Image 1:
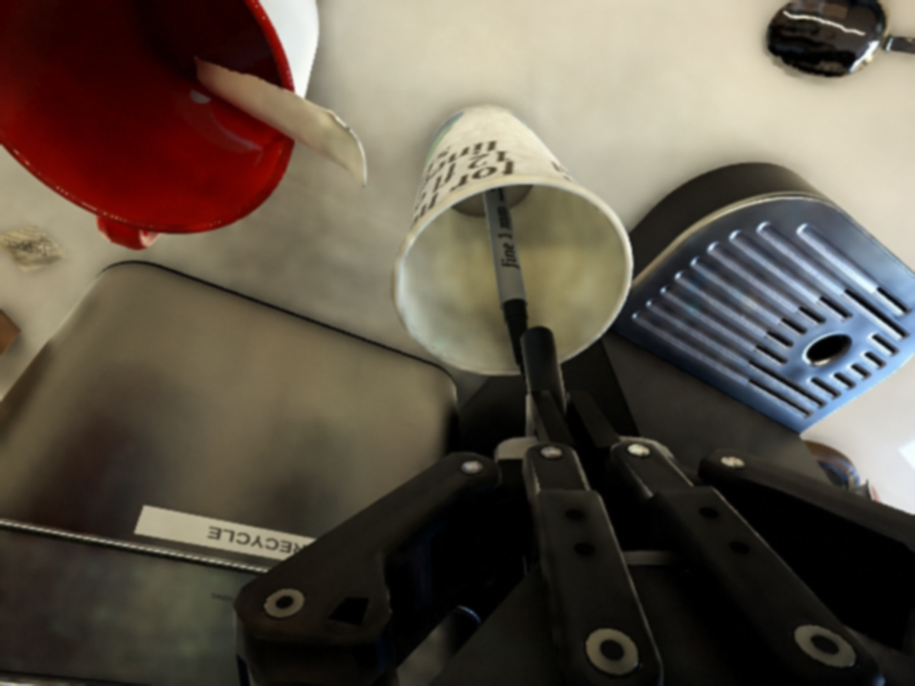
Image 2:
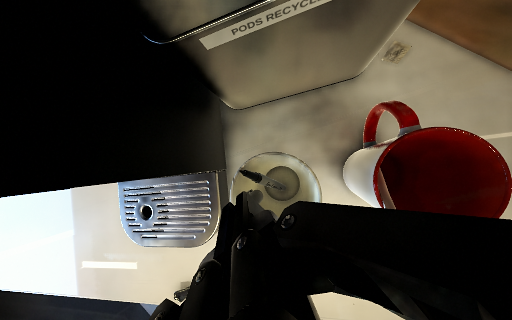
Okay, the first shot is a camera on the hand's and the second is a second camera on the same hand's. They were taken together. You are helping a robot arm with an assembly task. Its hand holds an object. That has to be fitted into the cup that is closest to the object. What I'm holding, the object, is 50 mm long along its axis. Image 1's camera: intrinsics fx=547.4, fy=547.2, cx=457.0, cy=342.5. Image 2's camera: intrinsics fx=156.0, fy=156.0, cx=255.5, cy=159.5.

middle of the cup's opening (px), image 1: [512, 291]
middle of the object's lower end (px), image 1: [537, 338]
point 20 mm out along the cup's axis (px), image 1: [520, 325]
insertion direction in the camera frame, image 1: [-0.06, -0.65, 0.75]
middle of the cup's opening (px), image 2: [273, 197]
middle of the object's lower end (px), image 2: [256, 196]
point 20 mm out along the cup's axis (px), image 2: [270, 202]
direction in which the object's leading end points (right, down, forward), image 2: [0.20, 0.06, 0.98]
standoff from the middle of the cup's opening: 14.8 mm
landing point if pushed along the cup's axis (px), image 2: [260, 193]
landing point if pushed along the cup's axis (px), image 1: [530, 313]
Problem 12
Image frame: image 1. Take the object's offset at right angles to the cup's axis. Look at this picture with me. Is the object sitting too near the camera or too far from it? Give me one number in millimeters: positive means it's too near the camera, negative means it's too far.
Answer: -12.4 mm
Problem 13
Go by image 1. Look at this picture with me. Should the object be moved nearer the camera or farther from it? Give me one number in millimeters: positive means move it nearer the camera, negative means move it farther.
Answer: +12.4 mm
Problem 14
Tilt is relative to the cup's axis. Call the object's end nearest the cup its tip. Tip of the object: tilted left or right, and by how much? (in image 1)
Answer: Right by 3°
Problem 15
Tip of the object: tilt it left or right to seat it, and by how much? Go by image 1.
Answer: Left by 3°
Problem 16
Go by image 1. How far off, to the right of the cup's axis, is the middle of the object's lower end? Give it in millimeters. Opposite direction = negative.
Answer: +4.5
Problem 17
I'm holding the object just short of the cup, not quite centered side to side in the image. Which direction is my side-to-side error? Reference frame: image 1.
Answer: Rightward.
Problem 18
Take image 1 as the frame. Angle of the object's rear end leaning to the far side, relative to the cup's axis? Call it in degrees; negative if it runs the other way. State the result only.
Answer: 0
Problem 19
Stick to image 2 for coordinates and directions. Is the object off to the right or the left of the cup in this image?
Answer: The left
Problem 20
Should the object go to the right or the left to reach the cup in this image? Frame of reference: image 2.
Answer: The right
